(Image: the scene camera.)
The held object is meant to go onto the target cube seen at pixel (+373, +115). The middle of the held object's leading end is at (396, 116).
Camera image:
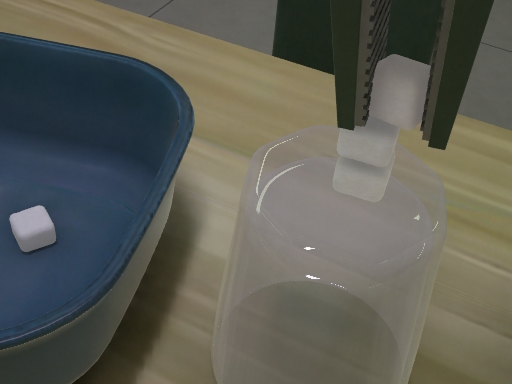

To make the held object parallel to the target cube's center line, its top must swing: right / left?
right

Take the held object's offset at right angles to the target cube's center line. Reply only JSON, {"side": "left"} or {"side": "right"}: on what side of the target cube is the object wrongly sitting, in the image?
{"side": "right"}

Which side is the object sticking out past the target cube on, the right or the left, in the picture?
right

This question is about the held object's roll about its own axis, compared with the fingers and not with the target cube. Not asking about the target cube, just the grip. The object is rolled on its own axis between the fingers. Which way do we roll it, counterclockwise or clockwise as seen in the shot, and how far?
Counterclockwise, 19.1°

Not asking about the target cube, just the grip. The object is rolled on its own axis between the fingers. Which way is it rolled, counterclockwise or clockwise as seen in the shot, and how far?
Clockwise, 19.1°

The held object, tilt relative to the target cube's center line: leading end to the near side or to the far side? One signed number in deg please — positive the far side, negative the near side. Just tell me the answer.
-4.6

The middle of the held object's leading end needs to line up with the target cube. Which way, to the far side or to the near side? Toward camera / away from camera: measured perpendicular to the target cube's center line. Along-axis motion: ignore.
far side

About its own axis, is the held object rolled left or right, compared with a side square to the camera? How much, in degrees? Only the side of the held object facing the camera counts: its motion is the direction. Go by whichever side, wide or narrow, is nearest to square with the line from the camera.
left, 25.7 deg

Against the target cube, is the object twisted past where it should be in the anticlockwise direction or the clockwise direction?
clockwise

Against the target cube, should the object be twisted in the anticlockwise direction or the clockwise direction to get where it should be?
anticlockwise

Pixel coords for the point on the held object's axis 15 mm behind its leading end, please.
(404, 69)

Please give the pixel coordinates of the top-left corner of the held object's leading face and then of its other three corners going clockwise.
(362, 115), (384, 99), (431, 117), (409, 135)

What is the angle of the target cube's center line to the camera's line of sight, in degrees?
54.6 deg

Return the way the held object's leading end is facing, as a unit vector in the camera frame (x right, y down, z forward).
[-0.02, 0.79, 0.61]

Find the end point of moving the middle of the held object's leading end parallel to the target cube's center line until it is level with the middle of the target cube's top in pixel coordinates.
(395, 121)
